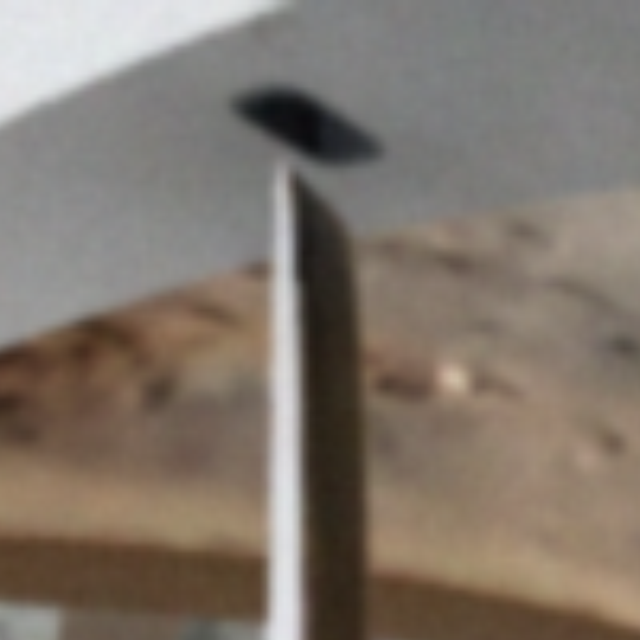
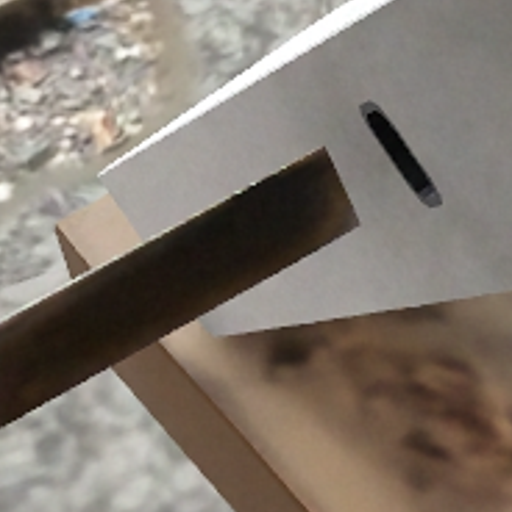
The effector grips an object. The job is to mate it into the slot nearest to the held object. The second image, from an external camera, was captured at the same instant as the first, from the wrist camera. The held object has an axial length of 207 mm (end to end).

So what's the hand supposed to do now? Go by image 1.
Tilt the object's back end 9° away from the camera, pivoting on its leading end. Move the object 2 mm away from the camera. Then guide it straight in.
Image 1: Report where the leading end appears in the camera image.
(315, 195)
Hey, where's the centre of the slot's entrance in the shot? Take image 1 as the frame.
(308, 127)
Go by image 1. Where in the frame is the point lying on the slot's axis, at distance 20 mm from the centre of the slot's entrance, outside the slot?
(315, 347)
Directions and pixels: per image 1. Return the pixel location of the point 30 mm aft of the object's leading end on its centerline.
(320, 540)
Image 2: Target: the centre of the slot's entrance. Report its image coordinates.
(400, 154)
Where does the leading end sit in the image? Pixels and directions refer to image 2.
(342, 185)
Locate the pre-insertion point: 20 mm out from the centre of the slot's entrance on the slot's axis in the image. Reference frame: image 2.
(247, 266)
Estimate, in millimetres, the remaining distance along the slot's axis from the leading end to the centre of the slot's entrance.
7 mm
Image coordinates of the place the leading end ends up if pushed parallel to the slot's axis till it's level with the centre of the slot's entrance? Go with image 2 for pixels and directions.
(398, 144)
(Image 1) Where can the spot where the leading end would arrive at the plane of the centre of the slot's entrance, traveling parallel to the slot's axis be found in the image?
(312, 117)
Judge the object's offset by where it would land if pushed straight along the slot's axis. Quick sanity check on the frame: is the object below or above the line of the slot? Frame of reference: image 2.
Above
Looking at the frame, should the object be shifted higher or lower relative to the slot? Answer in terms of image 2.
Lower
